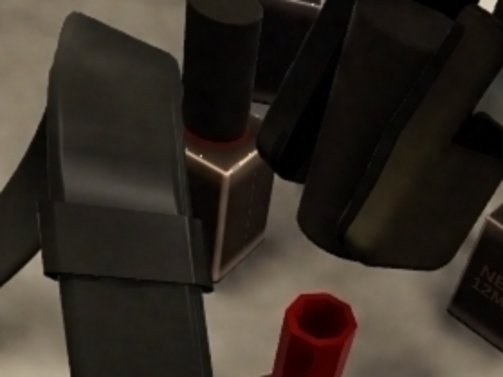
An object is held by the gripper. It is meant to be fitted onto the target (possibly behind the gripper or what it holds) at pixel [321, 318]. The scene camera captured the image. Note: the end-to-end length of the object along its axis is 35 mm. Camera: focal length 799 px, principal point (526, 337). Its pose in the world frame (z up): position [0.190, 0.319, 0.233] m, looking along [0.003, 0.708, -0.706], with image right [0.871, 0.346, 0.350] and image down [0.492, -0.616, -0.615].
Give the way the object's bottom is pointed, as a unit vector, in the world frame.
[0.02, -0.17, -0.98]

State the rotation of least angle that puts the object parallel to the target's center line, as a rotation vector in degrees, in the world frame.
[10, 1, 0]

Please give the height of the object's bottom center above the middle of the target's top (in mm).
22.7 mm

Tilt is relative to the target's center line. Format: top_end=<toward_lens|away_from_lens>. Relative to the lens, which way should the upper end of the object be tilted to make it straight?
top_end=toward_lens

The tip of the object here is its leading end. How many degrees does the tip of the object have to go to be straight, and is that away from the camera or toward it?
10°, away from the camera

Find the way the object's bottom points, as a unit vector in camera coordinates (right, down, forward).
[-0.39, 0.72, 0.57]

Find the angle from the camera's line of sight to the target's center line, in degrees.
41 degrees

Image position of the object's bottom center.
(349, 230)

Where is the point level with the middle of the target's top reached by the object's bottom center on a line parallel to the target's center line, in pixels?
(325, 320)

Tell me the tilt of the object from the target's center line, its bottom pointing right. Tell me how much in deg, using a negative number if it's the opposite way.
-2

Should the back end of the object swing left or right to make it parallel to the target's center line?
Left

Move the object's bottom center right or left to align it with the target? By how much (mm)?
Left, 0.7 mm

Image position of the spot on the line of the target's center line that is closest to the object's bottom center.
(345, 228)
